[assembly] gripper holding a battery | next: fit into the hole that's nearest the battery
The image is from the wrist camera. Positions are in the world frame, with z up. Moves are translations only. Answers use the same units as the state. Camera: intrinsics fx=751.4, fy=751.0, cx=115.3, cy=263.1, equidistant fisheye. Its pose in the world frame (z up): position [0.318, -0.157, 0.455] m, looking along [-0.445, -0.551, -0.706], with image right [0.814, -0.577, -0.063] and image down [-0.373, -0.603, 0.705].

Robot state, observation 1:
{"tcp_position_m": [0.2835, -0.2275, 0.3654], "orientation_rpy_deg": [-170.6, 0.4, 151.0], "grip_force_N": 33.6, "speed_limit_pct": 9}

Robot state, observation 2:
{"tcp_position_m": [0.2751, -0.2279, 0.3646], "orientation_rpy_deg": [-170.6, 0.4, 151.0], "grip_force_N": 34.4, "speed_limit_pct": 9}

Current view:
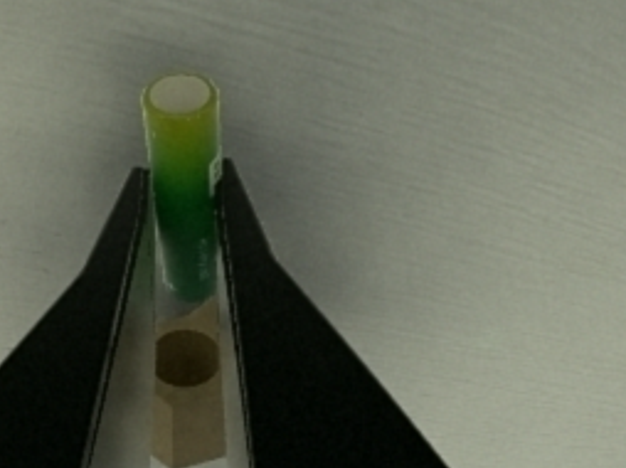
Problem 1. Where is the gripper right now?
[0.2751, -0.2279, 0.3646]
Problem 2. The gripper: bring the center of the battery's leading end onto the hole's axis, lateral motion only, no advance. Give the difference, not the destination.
[-0.0012, 0.0008, 0.0017]
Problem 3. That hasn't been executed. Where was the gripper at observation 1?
[0.2835, -0.2275, 0.3654]
